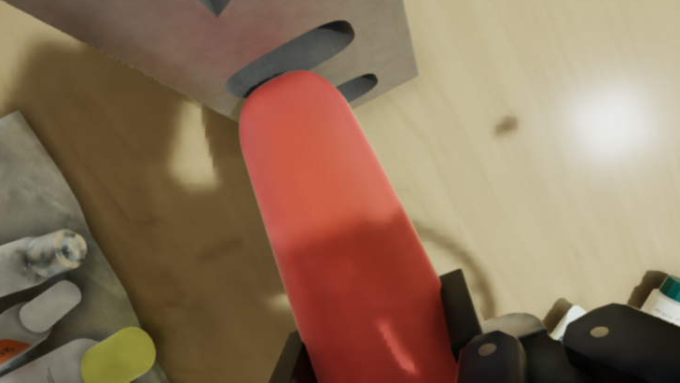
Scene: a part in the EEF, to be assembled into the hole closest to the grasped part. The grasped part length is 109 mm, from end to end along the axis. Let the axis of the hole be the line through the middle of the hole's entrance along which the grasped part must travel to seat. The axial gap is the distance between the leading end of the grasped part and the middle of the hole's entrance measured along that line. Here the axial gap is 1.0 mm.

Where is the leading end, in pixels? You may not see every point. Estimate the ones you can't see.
(276, 82)
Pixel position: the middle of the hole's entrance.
(290, 61)
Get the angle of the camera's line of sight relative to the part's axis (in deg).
64.3
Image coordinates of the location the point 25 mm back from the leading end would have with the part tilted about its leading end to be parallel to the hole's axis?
(309, 155)
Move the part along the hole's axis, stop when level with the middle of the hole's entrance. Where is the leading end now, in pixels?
(275, 79)
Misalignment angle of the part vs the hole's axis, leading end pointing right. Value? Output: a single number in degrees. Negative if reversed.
1.1
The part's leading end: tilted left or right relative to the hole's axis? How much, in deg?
1.1° right
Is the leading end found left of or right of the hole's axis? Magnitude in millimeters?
6.2 mm left
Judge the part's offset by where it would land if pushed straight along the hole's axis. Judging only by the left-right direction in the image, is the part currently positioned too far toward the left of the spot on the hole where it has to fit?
Yes
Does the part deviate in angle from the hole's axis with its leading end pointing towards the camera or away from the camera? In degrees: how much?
0.4° away
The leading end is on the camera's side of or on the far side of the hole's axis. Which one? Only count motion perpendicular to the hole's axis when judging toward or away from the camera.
Far side
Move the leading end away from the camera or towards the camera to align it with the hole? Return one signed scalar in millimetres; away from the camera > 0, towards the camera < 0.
-6.6
